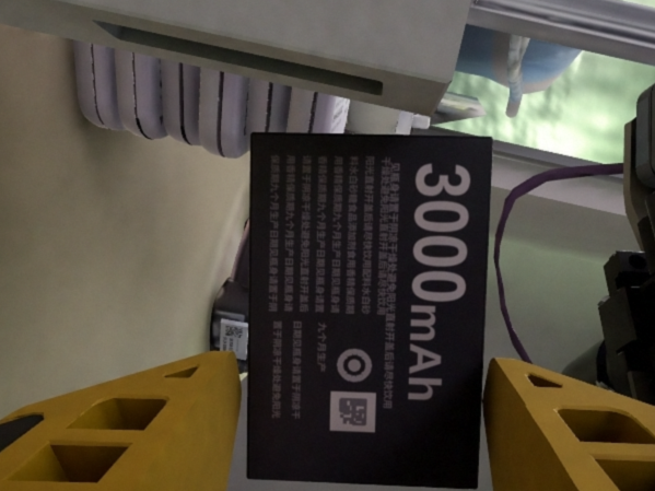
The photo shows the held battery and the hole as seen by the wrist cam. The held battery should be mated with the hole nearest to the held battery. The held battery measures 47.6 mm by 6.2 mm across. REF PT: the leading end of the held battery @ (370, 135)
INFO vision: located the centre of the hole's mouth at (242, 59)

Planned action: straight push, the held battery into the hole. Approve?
No. Swing the held battery's tail end 11.0 deg left and 2.4 deg farther from the camera, pivoting on its leading end. Shift the held battery 26.2 mm left and 8.2 mm closer to the camera. Then push it straight in.
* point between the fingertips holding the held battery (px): (361, 369)
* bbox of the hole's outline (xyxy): [89, 18, 383, 96]
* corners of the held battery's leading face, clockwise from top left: (249, 130), (494, 135), (486, 140), (257, 136)
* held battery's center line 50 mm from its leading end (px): (363, 379)
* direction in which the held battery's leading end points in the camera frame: [0.03, -1.00, -0.06]
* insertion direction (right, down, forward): [0.22, -0.97, -0.08]
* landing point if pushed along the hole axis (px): (377, 107)
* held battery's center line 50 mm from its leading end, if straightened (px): (317, 372)
